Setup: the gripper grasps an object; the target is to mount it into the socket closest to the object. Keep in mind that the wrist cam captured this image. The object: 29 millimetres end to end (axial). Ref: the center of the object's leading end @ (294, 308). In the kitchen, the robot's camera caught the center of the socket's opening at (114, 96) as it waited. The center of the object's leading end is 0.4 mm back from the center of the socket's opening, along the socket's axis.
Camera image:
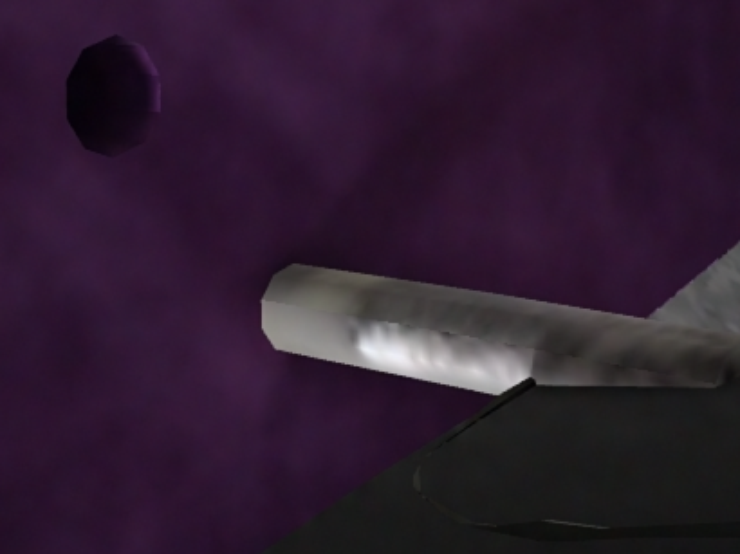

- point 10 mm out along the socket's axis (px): (257, 110)
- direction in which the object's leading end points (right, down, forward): [-0.70, -0.07, 0.71]
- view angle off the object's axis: 42°
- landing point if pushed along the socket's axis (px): (289, 307)
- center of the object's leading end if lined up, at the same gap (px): (119, 97)

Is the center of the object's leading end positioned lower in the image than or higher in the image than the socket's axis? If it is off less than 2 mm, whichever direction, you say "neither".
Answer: lower

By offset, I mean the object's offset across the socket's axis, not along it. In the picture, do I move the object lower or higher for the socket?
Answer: Move it higher in the picture.

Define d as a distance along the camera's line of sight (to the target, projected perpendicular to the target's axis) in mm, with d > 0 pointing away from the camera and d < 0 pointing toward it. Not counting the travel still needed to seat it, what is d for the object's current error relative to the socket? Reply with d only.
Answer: 14.2

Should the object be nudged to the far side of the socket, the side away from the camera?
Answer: No

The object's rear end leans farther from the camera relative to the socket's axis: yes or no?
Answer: no

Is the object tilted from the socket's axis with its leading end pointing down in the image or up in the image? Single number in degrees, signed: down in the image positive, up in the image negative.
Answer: 1
